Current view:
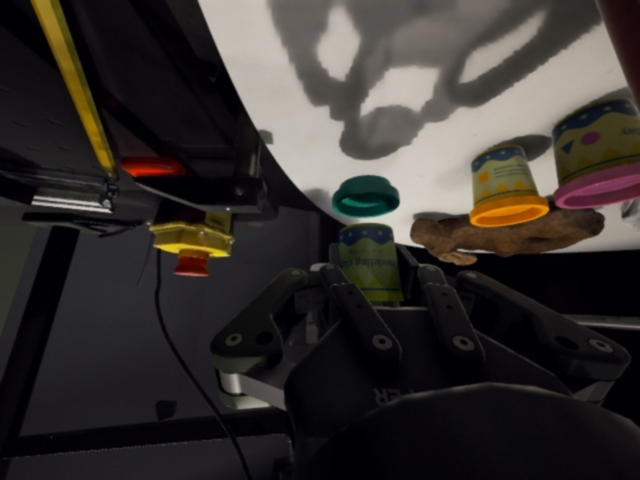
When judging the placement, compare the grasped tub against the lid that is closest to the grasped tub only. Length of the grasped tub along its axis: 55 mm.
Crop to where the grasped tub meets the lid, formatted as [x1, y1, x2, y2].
[280, 160, 440, 320]
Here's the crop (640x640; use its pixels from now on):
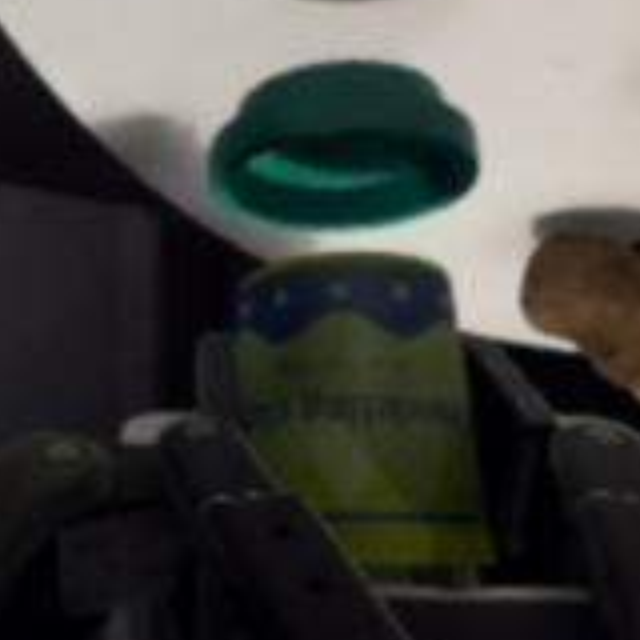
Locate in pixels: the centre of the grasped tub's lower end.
x=342, y=281
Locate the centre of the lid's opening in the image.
x=340, y=187
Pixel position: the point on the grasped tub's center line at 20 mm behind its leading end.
x=346, y=391
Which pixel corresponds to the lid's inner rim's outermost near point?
x=339, y=138
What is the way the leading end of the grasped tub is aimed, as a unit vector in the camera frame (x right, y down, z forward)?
[0.01, -0.97, 0.25]
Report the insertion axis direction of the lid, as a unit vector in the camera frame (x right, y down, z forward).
[0.02, -0.97, 0.25]
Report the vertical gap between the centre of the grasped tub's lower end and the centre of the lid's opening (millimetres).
21
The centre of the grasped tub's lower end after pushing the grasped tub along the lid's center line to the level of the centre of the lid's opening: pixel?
x=339, y=175
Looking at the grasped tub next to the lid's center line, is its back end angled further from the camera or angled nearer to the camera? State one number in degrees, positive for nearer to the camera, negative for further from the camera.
0
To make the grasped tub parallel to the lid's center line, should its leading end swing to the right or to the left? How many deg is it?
1° right
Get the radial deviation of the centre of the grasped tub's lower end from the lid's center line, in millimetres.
6
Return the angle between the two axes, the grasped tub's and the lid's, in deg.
1
